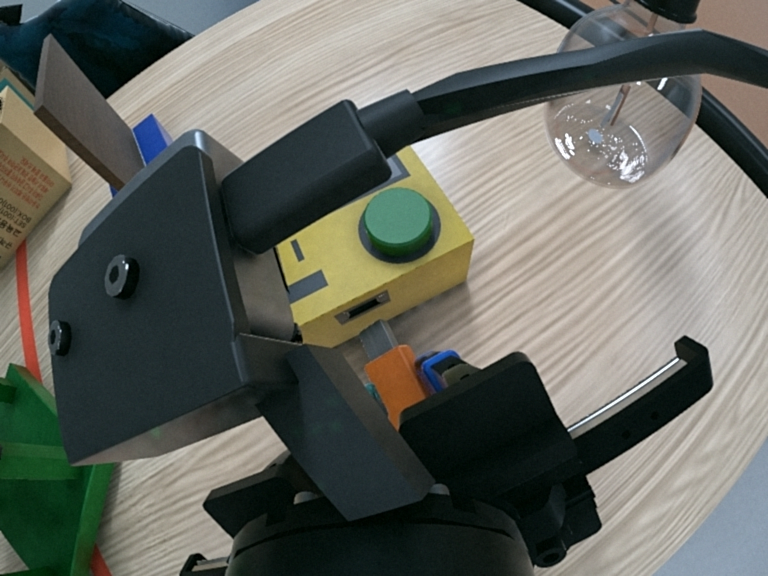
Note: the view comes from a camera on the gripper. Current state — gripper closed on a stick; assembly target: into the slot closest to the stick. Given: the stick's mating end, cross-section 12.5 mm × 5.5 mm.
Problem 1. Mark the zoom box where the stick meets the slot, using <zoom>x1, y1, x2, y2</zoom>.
<zoom>290, 260, 460, 430</zoom>
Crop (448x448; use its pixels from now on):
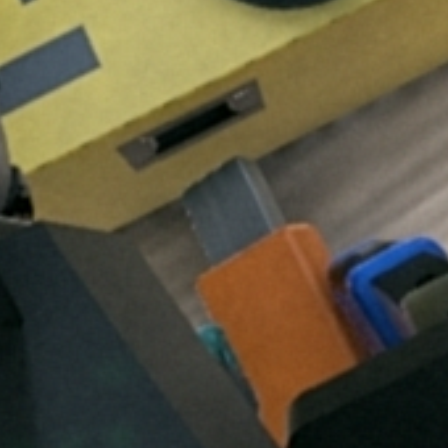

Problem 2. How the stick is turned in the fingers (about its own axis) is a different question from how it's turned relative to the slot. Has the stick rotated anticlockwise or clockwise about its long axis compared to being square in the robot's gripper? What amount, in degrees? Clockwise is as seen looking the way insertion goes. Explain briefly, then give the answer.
Across its leading end, its midline runs from [186, 191] to [244, 153]
Square in the fingers, that would run from [181, 191] to [248, 154]
So it's rolled about 14° anticlockwise
Answer: 14 deg anticlockwise

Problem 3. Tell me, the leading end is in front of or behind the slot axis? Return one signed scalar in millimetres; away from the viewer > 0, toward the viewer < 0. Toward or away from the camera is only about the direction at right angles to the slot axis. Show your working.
Leading end at [214, 172], slot at [193, 127]
Gap along the axis ≈ 7.0 mm
Pushed straight in, it lands at [196, 135]
Its miss has a component of 8.9 px away from the viewer
Scale that way ≈ 2.09 px/mm
Offset = 8.9 / 2.09 = 4.3 mm
Answer: 4.3

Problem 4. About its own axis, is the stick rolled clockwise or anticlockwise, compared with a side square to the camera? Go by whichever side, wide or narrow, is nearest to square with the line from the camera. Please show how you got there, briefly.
Across its leading end, its midline runs from [186, 191] to [244, 153]
Square to the camera, that would run from [179, 189] to [250, 156]
So it's rolled about 28° anticlockwise
Answer: Anticlockwise

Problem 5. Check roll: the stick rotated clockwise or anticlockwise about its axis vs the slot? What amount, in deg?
27 deg anticlockwise
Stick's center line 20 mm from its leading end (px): [268, 284]
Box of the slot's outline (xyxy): [147, 98, 238, 154]
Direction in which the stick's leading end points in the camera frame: [-0.42, -0.84, 0.33]
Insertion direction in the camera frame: [-0.43, -0.83, 0.36]
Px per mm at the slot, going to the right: 6.3
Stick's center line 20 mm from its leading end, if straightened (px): [269, 283]
